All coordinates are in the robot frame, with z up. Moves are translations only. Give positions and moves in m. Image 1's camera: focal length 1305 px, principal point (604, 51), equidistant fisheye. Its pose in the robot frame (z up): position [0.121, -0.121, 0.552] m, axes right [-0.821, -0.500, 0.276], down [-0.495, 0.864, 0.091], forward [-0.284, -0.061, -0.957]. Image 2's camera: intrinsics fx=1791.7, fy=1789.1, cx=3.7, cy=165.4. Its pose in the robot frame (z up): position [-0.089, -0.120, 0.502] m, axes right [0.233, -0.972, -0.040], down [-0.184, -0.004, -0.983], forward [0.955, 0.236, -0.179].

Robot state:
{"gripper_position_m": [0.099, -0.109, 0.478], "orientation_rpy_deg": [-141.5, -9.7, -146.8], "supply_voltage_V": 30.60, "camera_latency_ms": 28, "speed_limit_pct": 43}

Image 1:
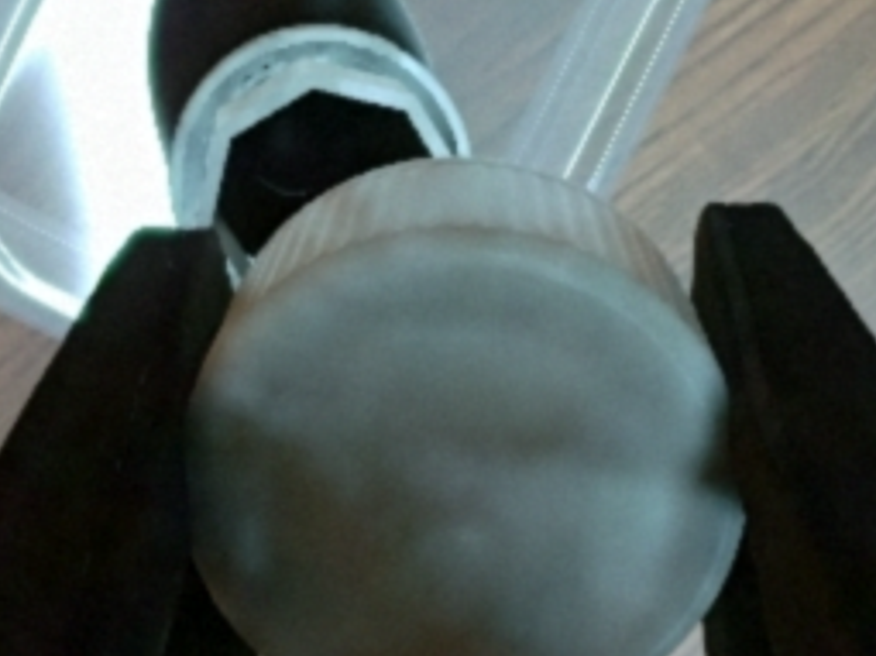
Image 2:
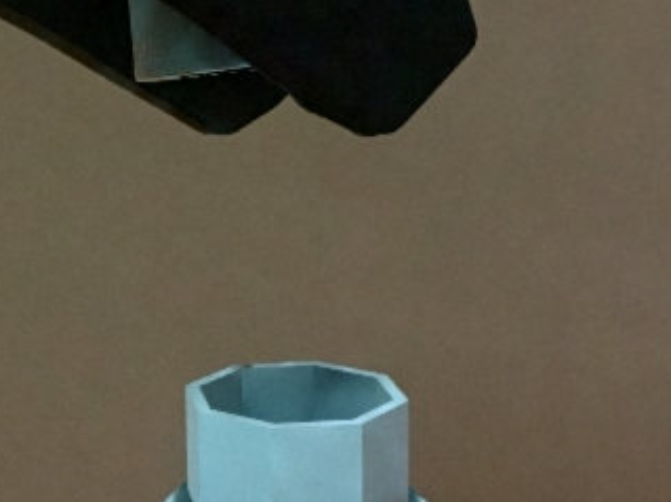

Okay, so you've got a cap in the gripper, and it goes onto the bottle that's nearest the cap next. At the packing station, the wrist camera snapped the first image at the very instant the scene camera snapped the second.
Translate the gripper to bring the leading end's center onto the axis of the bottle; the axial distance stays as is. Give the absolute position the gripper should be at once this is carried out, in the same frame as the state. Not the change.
[0.105, -0.110, 0.478]
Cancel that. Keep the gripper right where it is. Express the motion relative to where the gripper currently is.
[0.000, 0.000, 0.000]
